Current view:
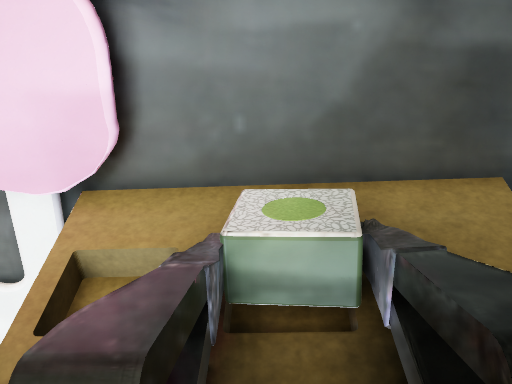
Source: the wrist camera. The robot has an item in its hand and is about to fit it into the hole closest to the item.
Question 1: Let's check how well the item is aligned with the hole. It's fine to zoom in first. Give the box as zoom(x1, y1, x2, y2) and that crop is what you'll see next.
zoom(170, 104, 450, 384)
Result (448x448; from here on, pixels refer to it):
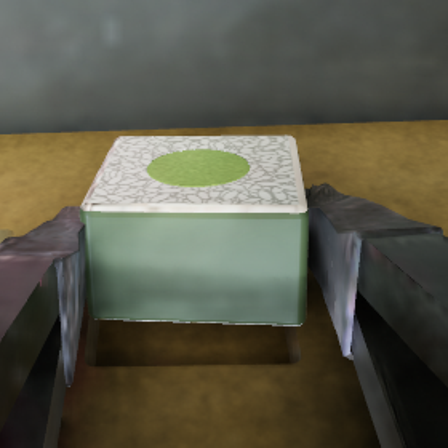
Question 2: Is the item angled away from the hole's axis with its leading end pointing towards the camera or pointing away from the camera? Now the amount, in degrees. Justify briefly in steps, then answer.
If it were straight, the item would be seen about 46° from end-on
It's seen about 58° from end-on
Its tail end leans 58 - 46 = 12° away from the camera, so its leading end points towards the camera
Final answer: 12° towards
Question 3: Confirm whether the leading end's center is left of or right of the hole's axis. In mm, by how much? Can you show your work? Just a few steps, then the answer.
Leading end at (201, 267), hole at (189, 288)
Gap along the axis ≈ 5.5 mm
Pushed straight in, it lands at (201, 288)
Its miss has a component of 12.1 px right
Scale that way ≈ 5.12 px/mm
Offset = 12.1 / 5.12 = 2.4 mm
Final answer: 2.4 mm right
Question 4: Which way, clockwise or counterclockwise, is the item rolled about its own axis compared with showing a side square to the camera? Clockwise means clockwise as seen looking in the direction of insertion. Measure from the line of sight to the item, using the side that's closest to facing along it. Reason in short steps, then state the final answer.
Across its leading end, its midline runs from (104, 265) to (301, 270)
Square to the camera, that would run from (103, 269) to (300, 265)
So it's rolled about 4° clockwise
Final answer: Clockwise
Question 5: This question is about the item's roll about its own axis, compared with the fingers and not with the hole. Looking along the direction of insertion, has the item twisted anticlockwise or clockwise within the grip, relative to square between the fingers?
clockwise
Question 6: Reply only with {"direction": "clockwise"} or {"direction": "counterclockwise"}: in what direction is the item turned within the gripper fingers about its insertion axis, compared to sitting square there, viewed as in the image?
{"direction": "clockwise"}
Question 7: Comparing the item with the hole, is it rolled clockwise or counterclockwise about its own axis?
Clockwise
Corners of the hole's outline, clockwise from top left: (98, 227), (278, 222), (302, 363), (83, 367)
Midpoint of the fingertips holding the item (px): (194, 207)
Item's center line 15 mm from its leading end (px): (199, 198)
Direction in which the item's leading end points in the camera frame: [0.05, 0.92, 0.39]
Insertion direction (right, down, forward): [0.06, 0.82, 0.57]
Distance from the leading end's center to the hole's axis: 2.4 mm
